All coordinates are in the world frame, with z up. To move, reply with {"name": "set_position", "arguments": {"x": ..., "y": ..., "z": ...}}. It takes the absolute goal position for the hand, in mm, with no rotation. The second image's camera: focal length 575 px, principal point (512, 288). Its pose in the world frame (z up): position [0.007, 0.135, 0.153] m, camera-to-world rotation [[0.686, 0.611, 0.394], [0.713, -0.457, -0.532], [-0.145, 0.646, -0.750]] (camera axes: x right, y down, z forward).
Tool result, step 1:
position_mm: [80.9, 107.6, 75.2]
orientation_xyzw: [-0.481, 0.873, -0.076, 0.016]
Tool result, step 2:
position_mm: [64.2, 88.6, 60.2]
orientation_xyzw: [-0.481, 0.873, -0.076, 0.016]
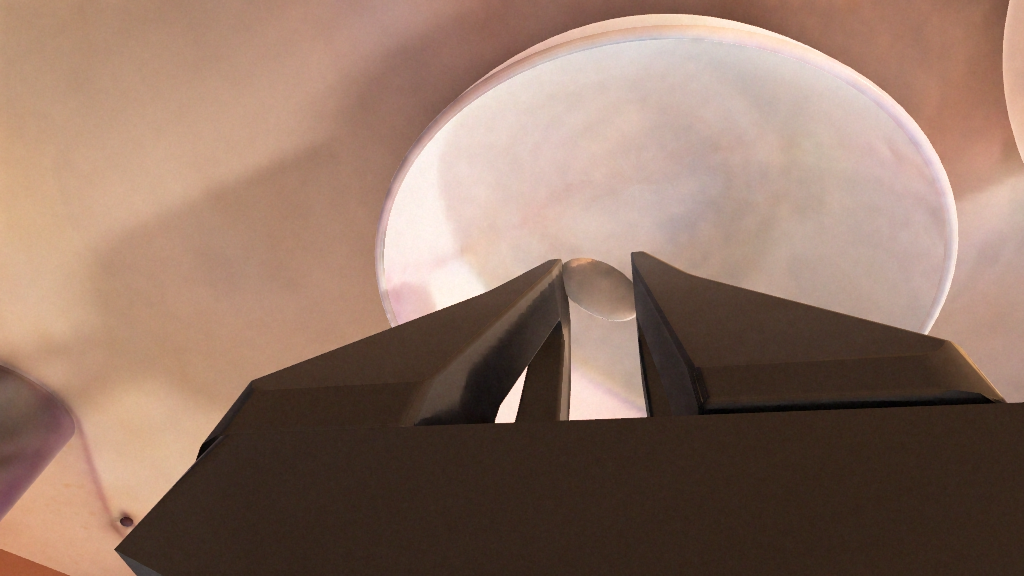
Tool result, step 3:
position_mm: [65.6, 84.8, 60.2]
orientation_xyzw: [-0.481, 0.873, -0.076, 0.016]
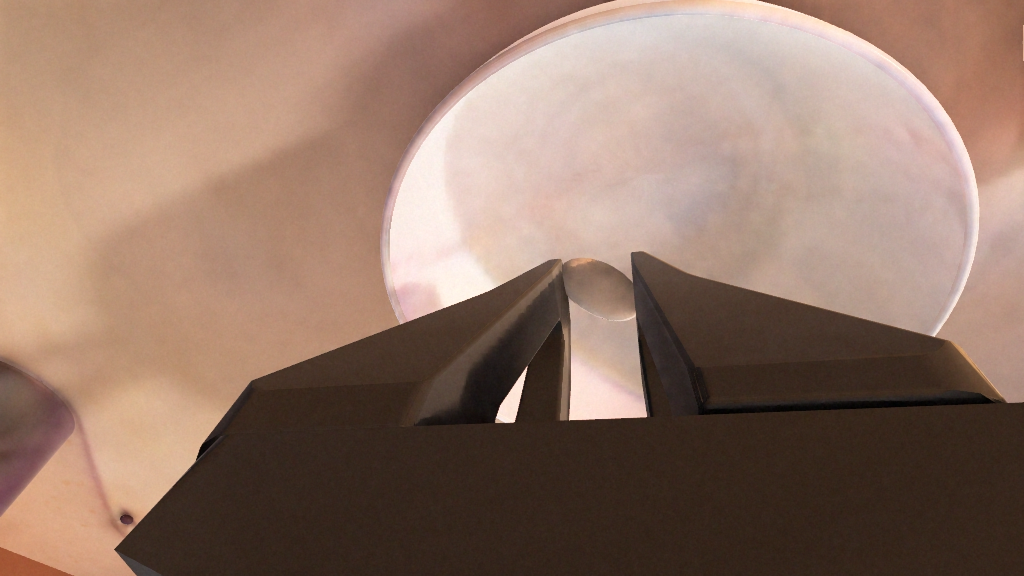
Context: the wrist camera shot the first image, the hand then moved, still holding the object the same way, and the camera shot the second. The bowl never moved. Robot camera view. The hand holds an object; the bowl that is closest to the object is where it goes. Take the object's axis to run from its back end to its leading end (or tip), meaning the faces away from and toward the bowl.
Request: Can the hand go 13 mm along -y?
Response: {"name": "set_position", "arguments": {"x": 65.6, "y": 71.8, "z": 60.2}}
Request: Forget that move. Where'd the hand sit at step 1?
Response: [80.9, 107.6, 75.2]
